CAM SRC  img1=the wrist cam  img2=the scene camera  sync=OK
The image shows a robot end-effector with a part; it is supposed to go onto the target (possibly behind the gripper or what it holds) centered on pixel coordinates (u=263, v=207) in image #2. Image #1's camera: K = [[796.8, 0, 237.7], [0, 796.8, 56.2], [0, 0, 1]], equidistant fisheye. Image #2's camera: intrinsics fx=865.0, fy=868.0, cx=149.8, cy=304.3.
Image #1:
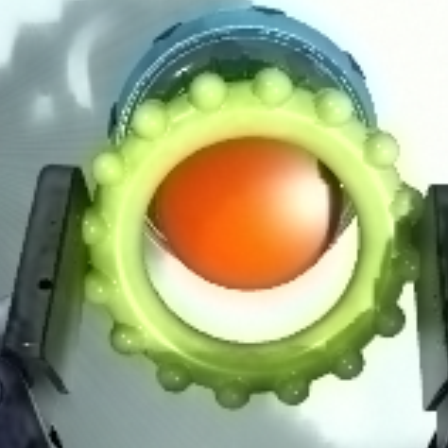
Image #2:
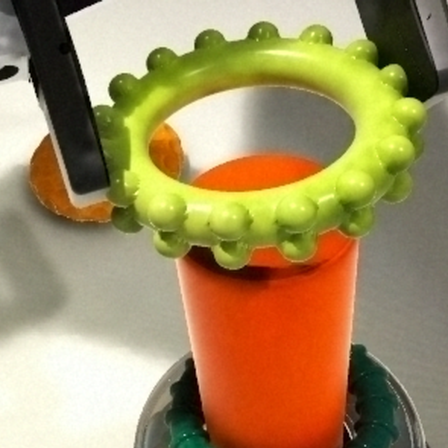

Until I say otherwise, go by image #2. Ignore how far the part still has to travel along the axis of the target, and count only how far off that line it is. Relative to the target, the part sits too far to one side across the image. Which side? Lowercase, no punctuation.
left

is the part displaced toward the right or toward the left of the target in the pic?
toward the left

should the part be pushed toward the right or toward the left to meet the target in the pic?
toward the right

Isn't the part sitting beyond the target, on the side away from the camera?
Yes

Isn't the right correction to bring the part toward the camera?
Yes

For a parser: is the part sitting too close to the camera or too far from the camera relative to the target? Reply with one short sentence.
It is too far from the camera.

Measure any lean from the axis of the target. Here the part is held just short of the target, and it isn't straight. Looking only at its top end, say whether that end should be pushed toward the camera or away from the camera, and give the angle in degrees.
Toward the camera, 2°
